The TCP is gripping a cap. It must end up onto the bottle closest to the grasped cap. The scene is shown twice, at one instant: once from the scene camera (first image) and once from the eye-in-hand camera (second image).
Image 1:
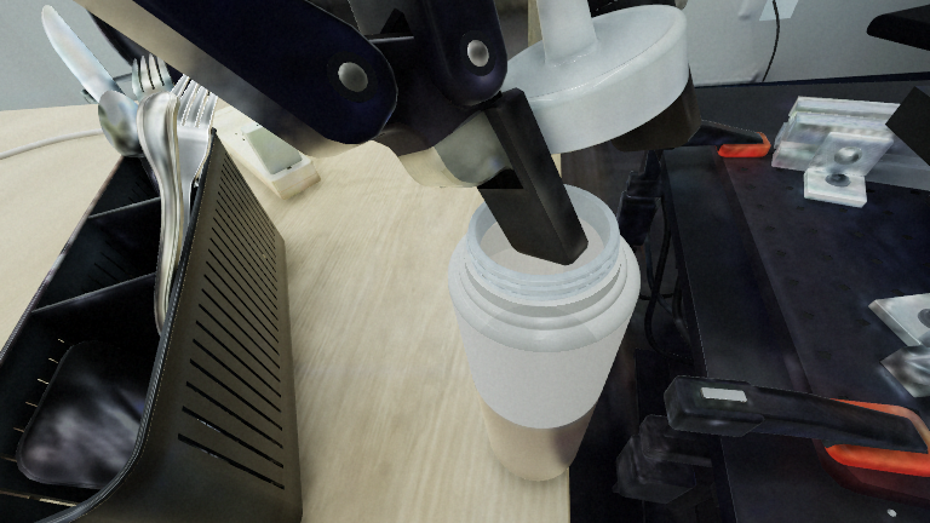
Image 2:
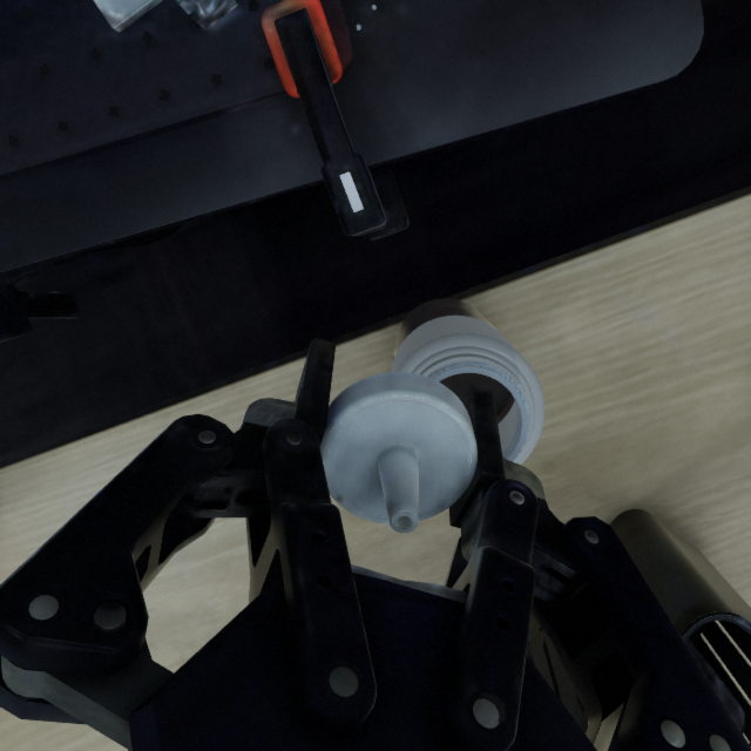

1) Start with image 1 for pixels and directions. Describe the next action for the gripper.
Tilt the cap's back end 16.5 degrees right, pivoting on its leading end. Shift the cap 6.9 mm left and 19.2 mm toward the camera. Then slide it straight on.
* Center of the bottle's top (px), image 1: (540, 224)
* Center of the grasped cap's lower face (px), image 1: (581, 103)
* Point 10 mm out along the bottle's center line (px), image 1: (541, 188)
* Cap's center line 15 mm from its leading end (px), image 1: (566, 29)
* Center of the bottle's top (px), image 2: (468, 424)
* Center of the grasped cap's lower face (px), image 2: (395, 439)
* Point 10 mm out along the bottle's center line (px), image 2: (471, 434)
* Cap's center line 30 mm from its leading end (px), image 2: (403, 512)
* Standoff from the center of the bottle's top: 19.2 mm
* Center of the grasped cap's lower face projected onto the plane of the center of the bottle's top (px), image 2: (397, 420)
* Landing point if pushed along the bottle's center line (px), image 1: (572, 177)
